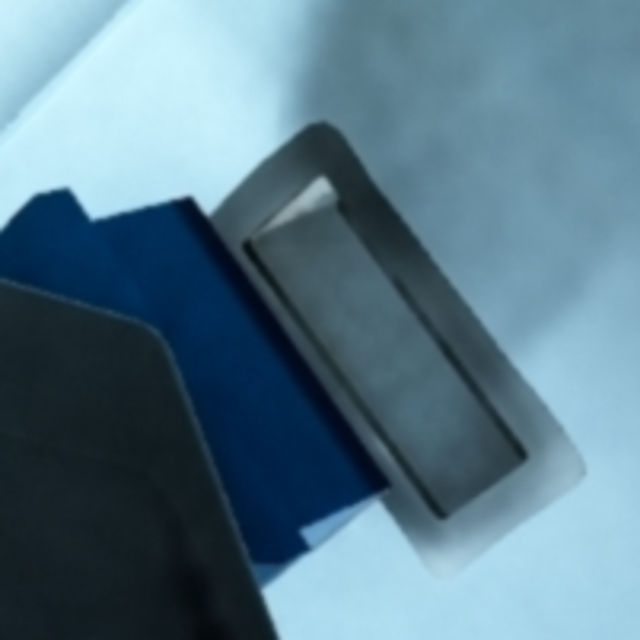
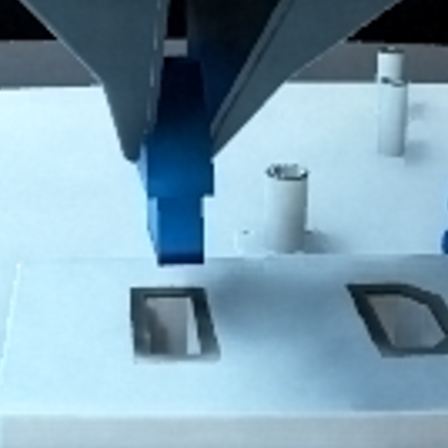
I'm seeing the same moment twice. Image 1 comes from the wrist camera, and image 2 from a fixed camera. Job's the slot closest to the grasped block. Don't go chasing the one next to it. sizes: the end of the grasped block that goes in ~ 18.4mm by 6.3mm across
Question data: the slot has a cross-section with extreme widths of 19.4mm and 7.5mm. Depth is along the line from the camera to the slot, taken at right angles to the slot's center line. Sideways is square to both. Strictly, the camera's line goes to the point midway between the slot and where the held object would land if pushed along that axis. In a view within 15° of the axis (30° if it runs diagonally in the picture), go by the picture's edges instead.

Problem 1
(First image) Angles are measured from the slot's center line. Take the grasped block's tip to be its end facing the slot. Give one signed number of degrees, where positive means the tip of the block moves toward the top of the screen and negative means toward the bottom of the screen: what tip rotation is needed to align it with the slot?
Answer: 5

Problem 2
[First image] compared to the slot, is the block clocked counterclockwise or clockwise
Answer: counterclockwise

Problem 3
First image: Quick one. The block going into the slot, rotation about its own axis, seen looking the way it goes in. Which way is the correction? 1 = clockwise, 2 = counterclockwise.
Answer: 1

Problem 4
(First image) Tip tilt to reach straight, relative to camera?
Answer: 2° away from the camera.

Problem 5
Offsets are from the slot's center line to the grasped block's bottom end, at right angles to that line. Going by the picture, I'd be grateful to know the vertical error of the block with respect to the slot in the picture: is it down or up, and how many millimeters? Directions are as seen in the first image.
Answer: Up, 2.1 mm
